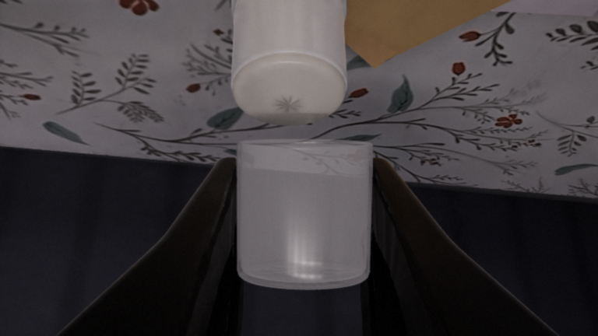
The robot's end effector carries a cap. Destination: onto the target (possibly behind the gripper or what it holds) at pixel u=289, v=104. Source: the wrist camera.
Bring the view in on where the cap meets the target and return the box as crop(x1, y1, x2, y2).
crop(120, 40, 410, 330)
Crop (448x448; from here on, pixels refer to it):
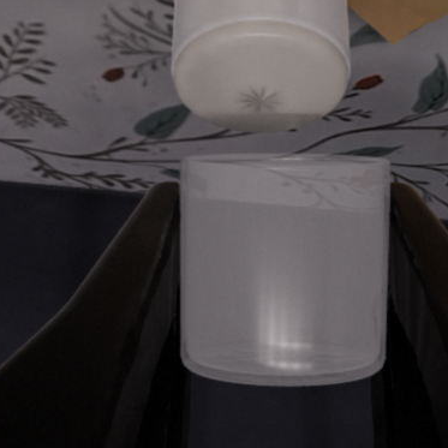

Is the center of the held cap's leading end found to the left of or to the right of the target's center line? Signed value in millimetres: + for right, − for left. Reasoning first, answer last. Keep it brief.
Leading end at (285, 160), target at (261, 100)
Gap along the axis ≈ 8.6 mm
Pushed straight on, it lands at (284, 102)
Its miss has a component of 23.0 px right
Scale that way ≈ 7.76 px/mm
Offset = 23.0 / 7.76 = 3.0 mm
Answer: 3.0

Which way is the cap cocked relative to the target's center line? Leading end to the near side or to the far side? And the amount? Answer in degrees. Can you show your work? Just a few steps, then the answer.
If it were straight, the cap would be seen about 60° from end-on
It's seen about 87° from end-on
Its rear end leans 87 - 60 = 27° to the far side, so its leading end points to the near side
Answer: 27° to the near side

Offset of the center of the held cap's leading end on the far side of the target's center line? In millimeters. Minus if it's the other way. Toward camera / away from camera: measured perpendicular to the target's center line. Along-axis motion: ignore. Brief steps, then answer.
Leading end at (285, 160), target at (261, 100)
Gap along the axis ≈ 8.6 mm
Pushed straight on, it lands at (284, 102)
Its miss has a component of 1.6 px to the far side
Scale that way ≈ 4.35 px/mm
Offset = 1.6 / 4.35 = 0.4 mm
Answer: 0.4
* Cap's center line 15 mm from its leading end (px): (283, 281)
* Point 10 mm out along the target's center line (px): (261, 168)
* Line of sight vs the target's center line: 56°
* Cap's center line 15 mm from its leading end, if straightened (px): (287, 273)
